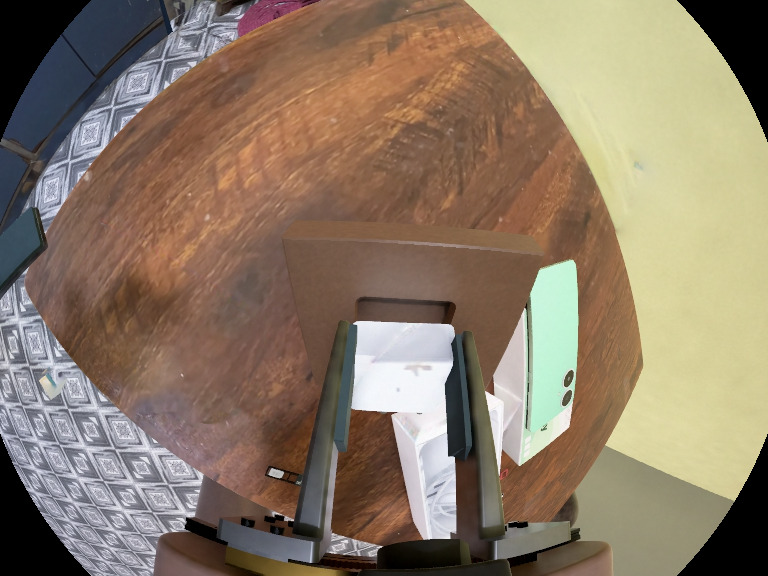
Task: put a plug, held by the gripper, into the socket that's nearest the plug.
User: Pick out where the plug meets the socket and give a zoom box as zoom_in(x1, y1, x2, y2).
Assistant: zoom_in(290, 240, 510, 460)
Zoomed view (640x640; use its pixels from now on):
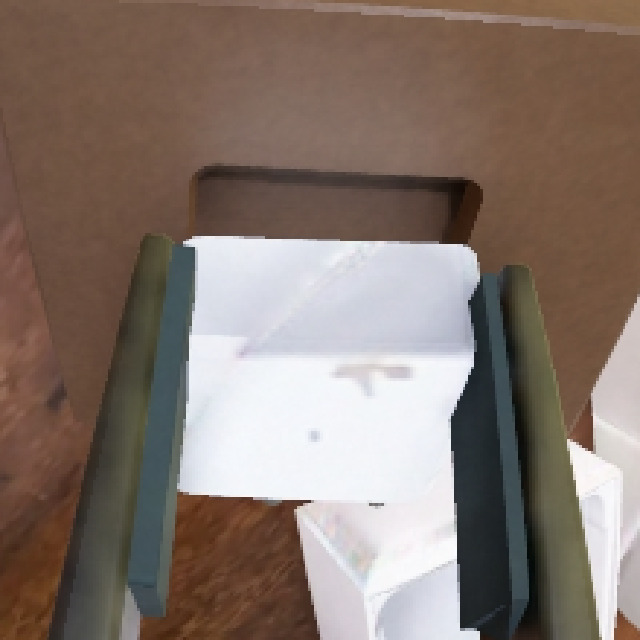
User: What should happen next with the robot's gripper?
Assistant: It's lined up and straight, so slide it straight in.
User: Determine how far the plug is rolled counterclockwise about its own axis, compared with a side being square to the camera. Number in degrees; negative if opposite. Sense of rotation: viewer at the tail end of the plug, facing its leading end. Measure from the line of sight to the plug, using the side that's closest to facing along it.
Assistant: -1.0
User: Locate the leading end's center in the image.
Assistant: (315, 325)
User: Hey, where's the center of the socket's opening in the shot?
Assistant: (321, 274)
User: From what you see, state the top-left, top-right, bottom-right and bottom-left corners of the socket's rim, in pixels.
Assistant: (173, 161), (485, 179), (438, 361), (187, 347)
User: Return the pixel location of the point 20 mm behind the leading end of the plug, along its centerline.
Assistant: (312, 428)
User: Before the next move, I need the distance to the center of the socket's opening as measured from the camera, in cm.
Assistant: 14.3 cm
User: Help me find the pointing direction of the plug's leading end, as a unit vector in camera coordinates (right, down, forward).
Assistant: [0.06, -0.61, 0.79]
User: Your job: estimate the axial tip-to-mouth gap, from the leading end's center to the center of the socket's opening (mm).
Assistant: 11.3 mm
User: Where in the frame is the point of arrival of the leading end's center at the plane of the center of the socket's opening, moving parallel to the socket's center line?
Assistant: (317, 275)
